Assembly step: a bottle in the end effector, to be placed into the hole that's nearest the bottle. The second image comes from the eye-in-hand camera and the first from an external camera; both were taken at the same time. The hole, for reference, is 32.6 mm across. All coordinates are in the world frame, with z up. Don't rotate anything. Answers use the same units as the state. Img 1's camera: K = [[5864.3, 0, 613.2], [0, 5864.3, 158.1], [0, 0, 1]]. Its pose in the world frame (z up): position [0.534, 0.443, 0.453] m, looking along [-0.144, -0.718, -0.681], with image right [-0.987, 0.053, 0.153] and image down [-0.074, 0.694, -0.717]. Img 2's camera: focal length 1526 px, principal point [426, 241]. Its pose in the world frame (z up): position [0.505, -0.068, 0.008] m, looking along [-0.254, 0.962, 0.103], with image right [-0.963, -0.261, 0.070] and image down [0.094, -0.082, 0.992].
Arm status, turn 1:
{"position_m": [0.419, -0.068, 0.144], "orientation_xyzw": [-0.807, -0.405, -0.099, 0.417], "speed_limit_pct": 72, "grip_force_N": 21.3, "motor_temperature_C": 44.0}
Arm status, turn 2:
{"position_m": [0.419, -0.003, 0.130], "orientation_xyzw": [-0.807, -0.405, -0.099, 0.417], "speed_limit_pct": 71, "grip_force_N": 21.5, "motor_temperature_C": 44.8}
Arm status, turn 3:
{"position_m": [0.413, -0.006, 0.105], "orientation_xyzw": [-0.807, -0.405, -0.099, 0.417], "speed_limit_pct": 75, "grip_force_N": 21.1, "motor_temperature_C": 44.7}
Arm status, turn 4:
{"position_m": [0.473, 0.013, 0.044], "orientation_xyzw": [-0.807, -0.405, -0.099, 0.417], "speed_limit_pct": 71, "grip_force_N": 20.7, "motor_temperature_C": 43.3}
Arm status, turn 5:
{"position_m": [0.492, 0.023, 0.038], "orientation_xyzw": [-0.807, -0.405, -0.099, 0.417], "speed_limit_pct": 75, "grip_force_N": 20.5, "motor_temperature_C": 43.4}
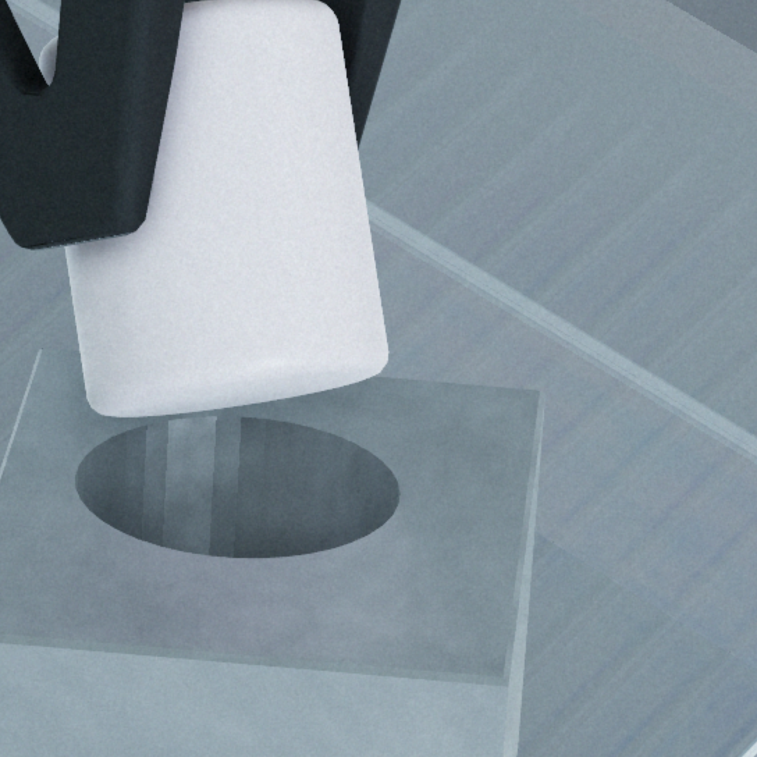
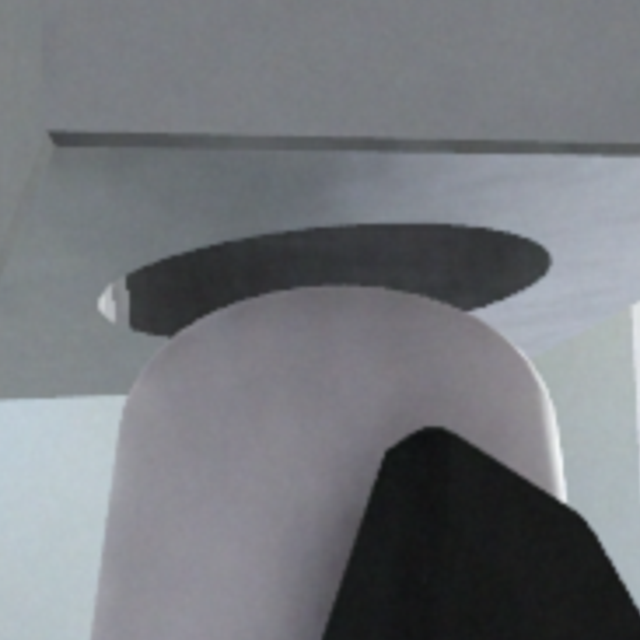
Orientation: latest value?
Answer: [-0.807, -0.405, -0.099, 0.417]
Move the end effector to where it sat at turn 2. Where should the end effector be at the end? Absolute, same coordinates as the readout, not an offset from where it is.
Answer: [0.419, -0.003, 0.130]
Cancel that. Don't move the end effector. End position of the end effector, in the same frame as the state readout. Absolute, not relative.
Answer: [0.492, 0.023, 0.038]
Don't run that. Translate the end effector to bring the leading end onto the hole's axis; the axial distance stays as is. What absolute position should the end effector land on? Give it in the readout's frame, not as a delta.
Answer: [0.492, 0.023, 0.038]
